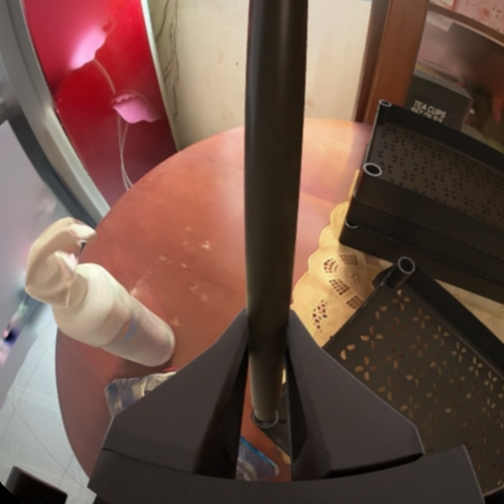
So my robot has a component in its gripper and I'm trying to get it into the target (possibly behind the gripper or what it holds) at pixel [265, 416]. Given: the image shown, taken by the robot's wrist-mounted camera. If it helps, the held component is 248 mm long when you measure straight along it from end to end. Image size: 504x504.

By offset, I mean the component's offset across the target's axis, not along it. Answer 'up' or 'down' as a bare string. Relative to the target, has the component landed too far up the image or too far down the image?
up
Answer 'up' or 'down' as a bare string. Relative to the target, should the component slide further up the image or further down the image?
down
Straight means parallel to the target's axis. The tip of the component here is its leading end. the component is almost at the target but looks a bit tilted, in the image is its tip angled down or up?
its tip is angled down.
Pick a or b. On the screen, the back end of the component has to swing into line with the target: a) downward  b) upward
a
